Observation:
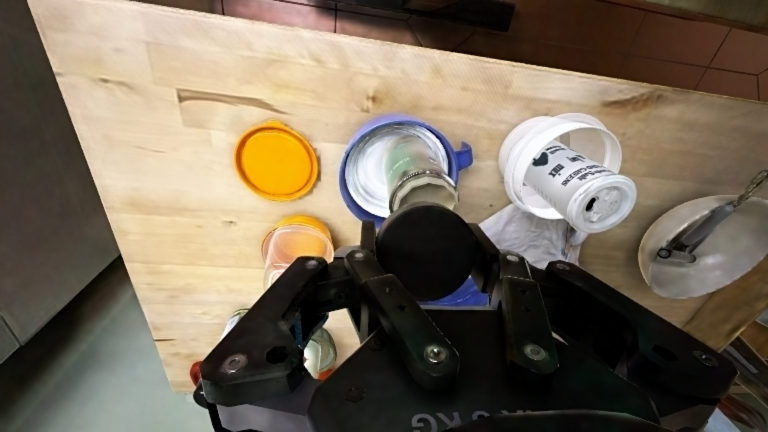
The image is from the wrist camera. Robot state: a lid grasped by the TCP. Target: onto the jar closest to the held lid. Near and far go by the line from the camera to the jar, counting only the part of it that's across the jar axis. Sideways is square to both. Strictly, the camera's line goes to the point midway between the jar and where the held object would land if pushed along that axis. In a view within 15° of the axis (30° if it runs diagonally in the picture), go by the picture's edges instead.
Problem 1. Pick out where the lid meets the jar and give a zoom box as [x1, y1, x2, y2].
[300, 90, 510, 300]
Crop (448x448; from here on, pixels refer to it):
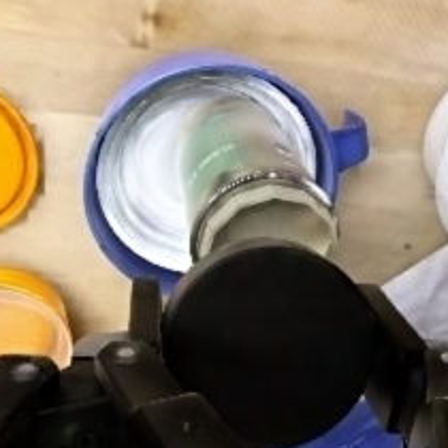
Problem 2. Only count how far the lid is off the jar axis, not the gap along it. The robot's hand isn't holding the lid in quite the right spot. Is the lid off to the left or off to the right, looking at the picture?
It's off to the left.
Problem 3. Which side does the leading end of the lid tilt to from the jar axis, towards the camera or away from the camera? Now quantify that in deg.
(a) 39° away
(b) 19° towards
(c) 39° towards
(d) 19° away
d
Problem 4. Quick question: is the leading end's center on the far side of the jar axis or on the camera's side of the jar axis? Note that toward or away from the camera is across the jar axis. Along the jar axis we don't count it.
Camera's side
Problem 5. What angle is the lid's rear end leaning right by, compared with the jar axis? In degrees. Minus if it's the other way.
+6
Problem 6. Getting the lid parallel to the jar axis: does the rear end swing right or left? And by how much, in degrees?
Left, 6°
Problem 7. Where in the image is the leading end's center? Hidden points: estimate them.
[260, 336]
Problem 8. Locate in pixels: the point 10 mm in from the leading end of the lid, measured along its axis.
[268, 349]
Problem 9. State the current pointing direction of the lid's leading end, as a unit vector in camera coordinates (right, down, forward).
[-0.06, -0.19, 0.98]
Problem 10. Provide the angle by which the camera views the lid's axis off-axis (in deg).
20°
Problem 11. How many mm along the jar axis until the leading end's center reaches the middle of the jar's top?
46.1 mm
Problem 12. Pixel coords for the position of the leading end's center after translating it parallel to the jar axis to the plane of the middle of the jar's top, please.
[232, 247]
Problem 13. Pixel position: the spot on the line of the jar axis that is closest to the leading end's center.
[308, 348]
